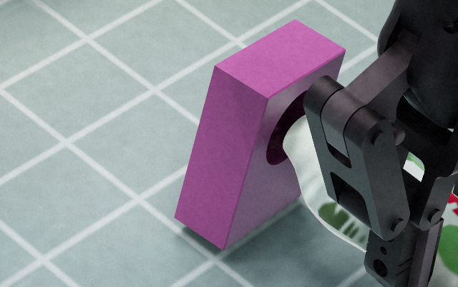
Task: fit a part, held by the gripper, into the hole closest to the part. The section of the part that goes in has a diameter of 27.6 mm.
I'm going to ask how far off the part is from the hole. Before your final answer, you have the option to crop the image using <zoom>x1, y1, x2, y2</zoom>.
<zoom>178, 7, 458, 287</zoom>
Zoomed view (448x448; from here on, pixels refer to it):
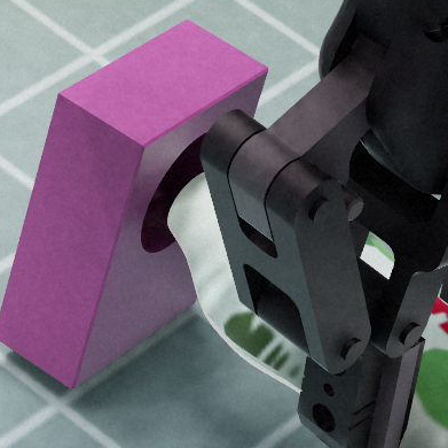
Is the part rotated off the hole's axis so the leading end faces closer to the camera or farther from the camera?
Farther
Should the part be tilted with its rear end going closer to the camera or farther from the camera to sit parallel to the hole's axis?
Farther
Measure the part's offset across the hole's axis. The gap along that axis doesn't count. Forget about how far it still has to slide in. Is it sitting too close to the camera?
No
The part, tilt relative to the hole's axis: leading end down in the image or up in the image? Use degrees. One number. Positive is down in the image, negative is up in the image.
-7
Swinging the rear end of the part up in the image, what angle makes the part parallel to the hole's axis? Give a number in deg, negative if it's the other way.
7
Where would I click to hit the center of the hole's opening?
(184, 191)
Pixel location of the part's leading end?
(193, 199)
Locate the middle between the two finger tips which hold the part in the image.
(418, 383)
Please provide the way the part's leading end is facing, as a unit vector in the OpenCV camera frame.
[-0.66, -0.57, 0.49]
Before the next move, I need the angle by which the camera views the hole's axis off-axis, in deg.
69°
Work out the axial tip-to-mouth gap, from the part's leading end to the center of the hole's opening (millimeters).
1.7 mm
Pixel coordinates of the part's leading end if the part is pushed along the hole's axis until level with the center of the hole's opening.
(187, 195)
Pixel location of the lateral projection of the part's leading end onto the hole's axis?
(190, 195)
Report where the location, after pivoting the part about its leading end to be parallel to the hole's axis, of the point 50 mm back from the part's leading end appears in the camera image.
(377, 315)
